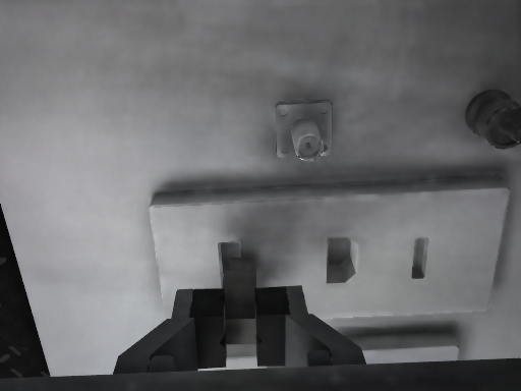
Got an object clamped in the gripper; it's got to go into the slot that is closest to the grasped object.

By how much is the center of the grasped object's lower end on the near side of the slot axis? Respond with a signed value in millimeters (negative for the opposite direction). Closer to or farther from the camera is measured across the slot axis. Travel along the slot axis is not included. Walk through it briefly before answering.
Leading end at (241, 280), slot at (230, 266)
Gap along the axis ≈ 2.8 mm
Pushed straight in, it lands at (241, 275)
Its miss has a component of 8.3 px to the far side
Scale that way ≈ 2.45 px/mm
Offset = 8.3 / 2.45 = 3.4 mm
Answer: -3.4
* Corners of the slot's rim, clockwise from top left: (217, 242), (240, 241), (243, 289), (221, 290)
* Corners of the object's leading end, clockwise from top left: (230, 257), (251, 257), (251, 301), (231, 301)
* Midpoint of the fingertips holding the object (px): (240, 304)
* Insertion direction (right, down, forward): [-0.03, -0.44, 0.90]
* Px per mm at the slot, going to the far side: 2.5
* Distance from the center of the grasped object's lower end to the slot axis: 4.9 mm
